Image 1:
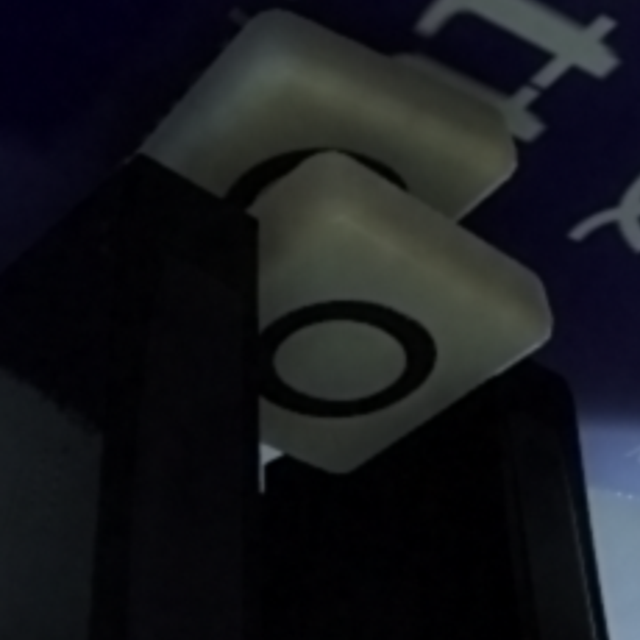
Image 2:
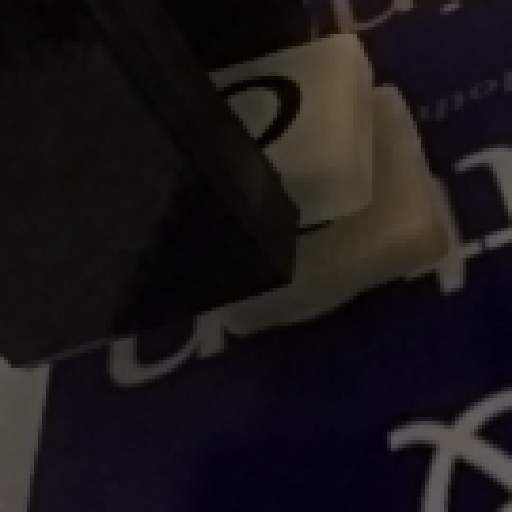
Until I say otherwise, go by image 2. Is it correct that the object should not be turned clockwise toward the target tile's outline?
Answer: Yes
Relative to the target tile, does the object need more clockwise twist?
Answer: No.
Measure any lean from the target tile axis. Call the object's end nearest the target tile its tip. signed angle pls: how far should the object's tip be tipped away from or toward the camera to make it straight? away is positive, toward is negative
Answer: +3°
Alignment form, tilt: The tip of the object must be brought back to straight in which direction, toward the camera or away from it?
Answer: The tip must be brought back 3° away from the camera.
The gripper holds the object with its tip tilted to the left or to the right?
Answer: The tip is tilted to the left.
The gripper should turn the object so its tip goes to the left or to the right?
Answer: So the tip goes to the right.
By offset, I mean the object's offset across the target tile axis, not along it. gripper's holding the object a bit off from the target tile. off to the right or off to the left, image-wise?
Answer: to the left
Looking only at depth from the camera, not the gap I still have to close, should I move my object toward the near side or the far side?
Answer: Toward the far side.
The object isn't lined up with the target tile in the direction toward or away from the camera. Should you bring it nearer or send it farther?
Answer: Farther
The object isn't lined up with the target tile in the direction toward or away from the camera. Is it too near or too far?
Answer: Too near
